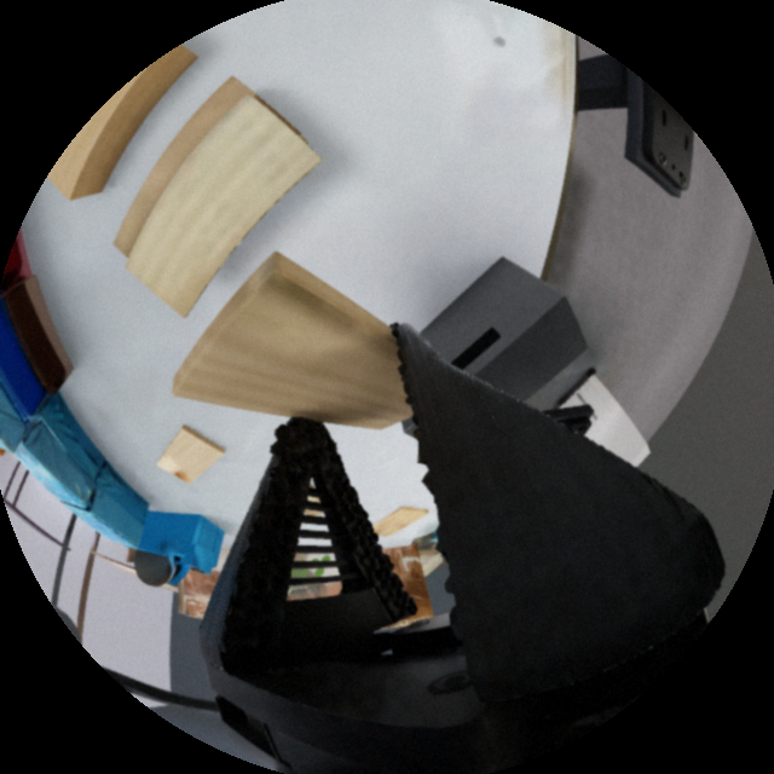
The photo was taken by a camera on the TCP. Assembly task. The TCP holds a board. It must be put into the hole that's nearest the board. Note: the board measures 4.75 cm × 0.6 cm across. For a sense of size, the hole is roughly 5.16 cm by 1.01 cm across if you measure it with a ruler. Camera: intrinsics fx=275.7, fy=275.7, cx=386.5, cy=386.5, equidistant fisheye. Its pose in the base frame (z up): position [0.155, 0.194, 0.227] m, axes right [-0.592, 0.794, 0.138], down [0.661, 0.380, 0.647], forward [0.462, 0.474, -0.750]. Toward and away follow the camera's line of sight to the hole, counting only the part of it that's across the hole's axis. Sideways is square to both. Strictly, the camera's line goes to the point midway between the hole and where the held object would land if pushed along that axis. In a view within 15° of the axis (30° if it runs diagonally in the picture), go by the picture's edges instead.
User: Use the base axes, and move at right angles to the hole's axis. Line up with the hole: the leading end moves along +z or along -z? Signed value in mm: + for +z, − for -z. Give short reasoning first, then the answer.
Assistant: Move toward the bottom of the picture ≈ -28.0 mm, along [0.93, -0.10, 0.35]
Move to the far side ≈ 6.4 mm, along [0.35, -0.04, -0.94]
z: -28.0 × 0.35 + 6.4 × -0.94 = -15.8 mm
=> -15.8

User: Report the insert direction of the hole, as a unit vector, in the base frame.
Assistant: [0.11, 0.99, 0.00]

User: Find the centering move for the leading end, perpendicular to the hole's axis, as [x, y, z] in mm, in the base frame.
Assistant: [-23.8, 2.5, -15.8]

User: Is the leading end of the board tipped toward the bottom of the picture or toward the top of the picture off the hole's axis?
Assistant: up

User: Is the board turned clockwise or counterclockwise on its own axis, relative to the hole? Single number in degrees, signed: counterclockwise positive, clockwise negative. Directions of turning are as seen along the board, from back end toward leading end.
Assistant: -11

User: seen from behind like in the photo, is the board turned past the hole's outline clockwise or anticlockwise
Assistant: clockwise

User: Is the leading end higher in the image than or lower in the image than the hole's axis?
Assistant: lower

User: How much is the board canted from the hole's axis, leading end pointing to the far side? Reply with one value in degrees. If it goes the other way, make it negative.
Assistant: 26

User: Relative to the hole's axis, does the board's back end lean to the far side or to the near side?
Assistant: near side

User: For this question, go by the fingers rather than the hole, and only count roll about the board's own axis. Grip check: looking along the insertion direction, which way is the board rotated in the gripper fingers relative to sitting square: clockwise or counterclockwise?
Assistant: Clockwise

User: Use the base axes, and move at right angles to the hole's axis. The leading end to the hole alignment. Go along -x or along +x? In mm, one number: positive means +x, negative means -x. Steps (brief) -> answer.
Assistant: Move toward the bottom of the picture ≈ -28.0 mm, along [0.93, -0.10, 0.35]
Move to the far side ≈ 6.4 mm, along [0.35, -0.04, -0.94]
x: -28.0 × 0.93 + 6.4 × 0.35 = -23.8 mm
=> -23.8
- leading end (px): (419, 407)
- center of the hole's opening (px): (458, 364)
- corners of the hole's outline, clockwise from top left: (419, 389), (492, 326), (501, 336), (424, 402)
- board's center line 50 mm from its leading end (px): (352, 386)
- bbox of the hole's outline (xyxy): [419, 326, 501, 402]
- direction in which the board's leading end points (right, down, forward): [0.52, 0.20, 0.83]
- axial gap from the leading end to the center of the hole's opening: 9.5 mm
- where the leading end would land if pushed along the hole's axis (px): (432, 415)
